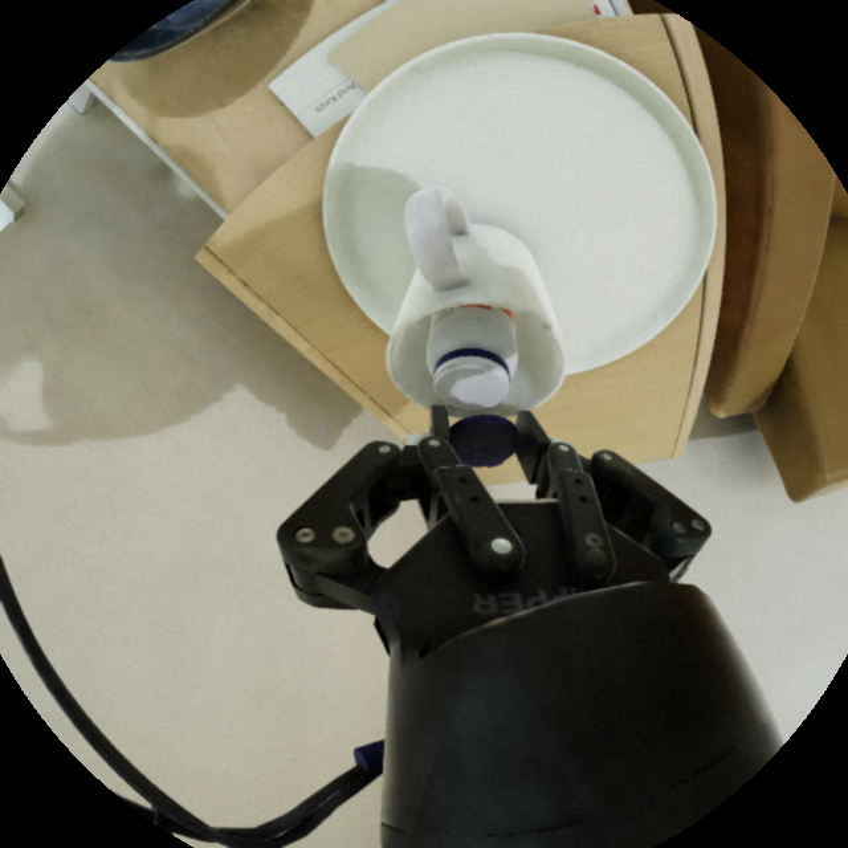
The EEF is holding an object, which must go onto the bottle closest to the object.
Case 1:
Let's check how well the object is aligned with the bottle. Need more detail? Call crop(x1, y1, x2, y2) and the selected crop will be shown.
crop(380, 340, 540, 500)
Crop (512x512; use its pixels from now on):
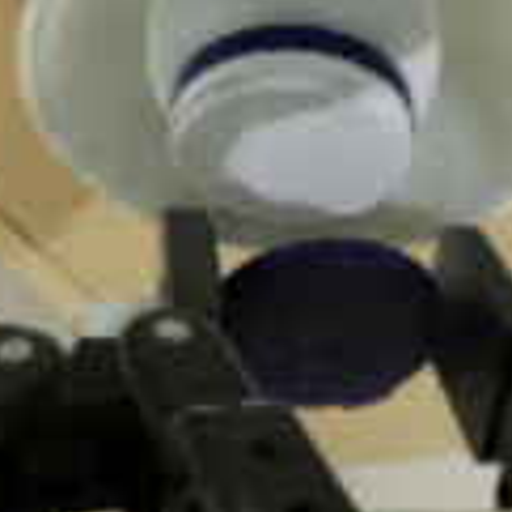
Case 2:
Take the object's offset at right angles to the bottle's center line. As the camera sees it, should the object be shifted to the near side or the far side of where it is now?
the near side
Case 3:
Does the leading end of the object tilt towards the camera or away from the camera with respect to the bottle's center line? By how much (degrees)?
9.1 degrees away
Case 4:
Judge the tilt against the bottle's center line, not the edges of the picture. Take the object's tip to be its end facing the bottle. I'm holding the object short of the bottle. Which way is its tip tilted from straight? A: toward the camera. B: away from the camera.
B
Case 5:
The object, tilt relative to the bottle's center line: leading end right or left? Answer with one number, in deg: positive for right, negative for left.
-6.3
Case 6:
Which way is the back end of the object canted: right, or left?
It's canted right.
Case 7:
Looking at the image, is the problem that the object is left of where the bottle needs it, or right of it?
It's right of it.
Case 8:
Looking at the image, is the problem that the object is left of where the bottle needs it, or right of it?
It's right of it.
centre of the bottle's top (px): (289, 164)
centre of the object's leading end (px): (323, 321)
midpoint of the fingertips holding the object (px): (318, 264)
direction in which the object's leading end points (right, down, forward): [0.02, -0.76, 0.65]
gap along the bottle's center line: 17.6 mm
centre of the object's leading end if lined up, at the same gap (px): (285, 263)
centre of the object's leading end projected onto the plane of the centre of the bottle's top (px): (325, 227)
